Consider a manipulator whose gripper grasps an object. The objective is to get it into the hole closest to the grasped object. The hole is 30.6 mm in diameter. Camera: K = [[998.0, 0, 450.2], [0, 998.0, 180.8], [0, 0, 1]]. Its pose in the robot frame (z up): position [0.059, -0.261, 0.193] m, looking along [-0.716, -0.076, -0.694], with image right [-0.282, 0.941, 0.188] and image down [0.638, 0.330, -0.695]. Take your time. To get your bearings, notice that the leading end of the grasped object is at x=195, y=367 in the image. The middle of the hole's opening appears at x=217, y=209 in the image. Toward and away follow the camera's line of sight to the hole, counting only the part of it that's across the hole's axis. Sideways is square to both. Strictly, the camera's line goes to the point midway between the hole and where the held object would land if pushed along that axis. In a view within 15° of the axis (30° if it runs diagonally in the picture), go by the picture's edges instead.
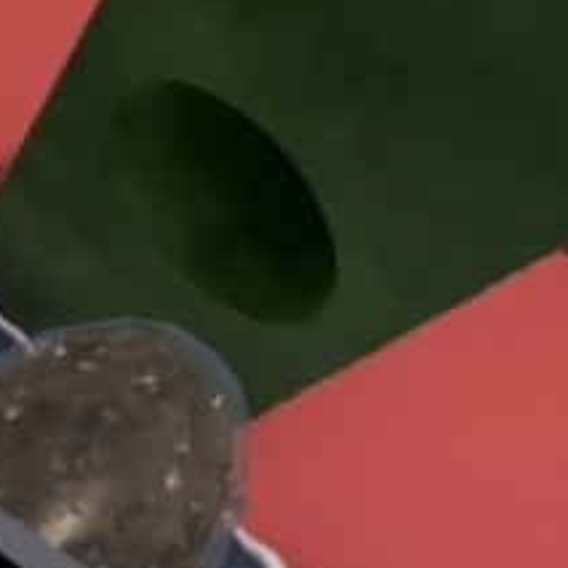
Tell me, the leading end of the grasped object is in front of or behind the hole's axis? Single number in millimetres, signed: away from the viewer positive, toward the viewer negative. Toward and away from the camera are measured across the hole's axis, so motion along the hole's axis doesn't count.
-3.2

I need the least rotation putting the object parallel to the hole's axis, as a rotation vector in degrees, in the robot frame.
[-2, -6, 0]
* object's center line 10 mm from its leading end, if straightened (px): x=116, y=443
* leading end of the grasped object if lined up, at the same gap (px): x=110, y=298

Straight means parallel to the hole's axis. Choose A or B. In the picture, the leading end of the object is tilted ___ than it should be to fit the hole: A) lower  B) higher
B
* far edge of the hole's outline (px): x=168, y=259
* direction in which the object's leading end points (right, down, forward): [0.52, -0.61, 0.60]
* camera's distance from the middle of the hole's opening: 10.8 cm
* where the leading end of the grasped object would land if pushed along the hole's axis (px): x=296, y=270

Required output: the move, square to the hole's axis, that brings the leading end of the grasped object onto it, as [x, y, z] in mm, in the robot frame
[-2.7, -10.2, 1.8]
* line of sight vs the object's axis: 70 degrees
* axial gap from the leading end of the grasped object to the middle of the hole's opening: 15.3 mm

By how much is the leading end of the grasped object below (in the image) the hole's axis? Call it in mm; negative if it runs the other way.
10.2

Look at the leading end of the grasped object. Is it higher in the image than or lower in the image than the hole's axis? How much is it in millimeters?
10.2 mm lower

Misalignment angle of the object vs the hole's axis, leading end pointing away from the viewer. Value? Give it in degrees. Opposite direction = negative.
-5

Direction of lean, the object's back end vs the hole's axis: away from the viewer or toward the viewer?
away

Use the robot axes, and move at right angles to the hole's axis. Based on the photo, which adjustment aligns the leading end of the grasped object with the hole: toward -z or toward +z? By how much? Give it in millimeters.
1.8 mm +z

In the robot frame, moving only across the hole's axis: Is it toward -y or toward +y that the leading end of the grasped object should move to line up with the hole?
-y
